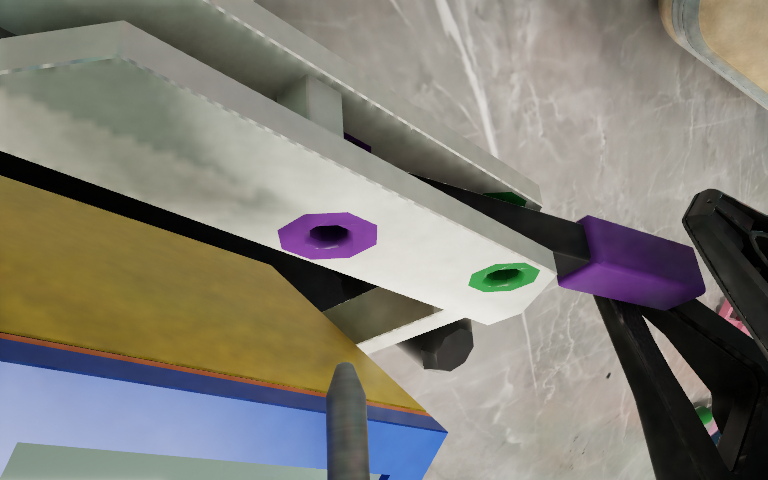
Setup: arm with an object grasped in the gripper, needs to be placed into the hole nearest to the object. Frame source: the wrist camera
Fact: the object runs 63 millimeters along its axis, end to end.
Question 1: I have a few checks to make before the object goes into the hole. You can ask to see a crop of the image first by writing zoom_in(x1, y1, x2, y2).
zoom_in(100, 60, 520, 480)
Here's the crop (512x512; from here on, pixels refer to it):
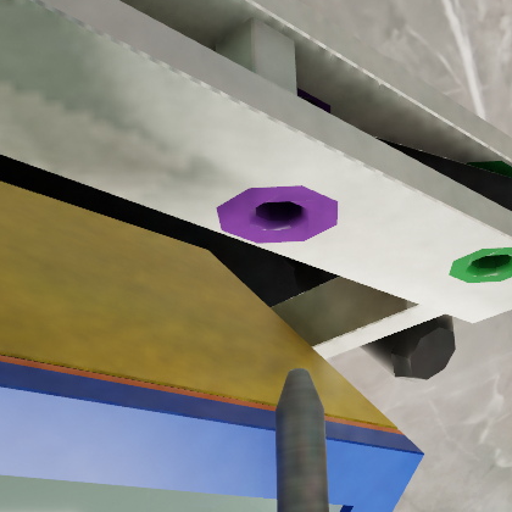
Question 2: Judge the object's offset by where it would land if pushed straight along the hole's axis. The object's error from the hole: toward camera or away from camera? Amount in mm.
Toward camera, 5.9 mm.
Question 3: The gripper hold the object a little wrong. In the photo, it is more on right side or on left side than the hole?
Right side
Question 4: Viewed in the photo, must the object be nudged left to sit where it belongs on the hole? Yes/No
Yes
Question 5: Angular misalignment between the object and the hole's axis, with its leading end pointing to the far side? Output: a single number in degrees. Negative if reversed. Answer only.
-4
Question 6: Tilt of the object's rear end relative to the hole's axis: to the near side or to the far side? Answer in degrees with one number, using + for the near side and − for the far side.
-4
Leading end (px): [298, 370]
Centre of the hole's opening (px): [278, 216]
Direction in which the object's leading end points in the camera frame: [-0.06, -0.91, 0.40]
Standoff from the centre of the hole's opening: 0.0247 m
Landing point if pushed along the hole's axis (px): [290, 195]
